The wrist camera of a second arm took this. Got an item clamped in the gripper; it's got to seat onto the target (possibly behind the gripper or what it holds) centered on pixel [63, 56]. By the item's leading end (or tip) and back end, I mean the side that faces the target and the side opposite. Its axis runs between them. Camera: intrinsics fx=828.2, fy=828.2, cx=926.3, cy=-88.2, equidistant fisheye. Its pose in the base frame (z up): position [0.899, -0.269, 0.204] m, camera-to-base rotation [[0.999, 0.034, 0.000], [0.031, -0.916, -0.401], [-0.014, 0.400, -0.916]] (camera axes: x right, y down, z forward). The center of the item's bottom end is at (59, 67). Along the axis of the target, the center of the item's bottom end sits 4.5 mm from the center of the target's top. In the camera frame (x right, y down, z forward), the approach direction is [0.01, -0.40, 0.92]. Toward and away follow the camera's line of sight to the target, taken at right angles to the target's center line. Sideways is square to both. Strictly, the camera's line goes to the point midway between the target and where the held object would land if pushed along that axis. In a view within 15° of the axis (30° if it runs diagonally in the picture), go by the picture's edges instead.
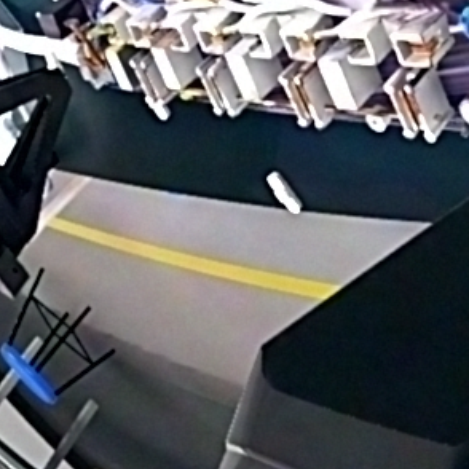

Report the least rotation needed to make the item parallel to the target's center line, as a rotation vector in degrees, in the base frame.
[1, 0, 0]
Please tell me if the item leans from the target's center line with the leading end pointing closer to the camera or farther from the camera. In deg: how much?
0°
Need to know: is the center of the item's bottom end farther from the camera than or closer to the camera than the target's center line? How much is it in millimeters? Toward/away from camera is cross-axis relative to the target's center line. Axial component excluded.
Hard to tell from this view: somewhere between 1.0 mm closer and 10.0 mm farther. I'd look again from closer, or from another side.
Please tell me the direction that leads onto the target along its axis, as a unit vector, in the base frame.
[0.00, 0.00, -1.00]
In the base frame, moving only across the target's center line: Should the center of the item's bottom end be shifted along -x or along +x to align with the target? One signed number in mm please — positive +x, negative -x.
+1.6
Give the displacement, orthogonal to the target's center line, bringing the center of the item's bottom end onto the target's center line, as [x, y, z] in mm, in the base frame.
[1.6, 3.6, 0.0]
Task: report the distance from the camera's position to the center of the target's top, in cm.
46.8 cm
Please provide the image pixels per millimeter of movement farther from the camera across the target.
0.7
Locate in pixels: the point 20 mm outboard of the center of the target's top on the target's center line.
(37, 78)
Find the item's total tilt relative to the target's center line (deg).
1°
